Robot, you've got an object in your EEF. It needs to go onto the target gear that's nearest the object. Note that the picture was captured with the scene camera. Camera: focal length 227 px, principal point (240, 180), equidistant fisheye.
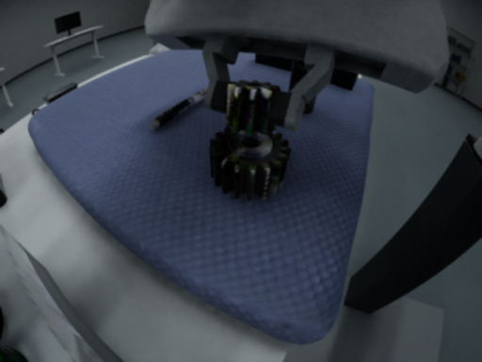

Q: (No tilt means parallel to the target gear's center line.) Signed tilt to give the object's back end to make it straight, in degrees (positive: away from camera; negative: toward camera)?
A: -9°

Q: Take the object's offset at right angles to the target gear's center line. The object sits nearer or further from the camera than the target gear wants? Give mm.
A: Further, 4.0 mm.

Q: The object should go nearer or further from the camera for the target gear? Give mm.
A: Nearer, 4.0 mm.
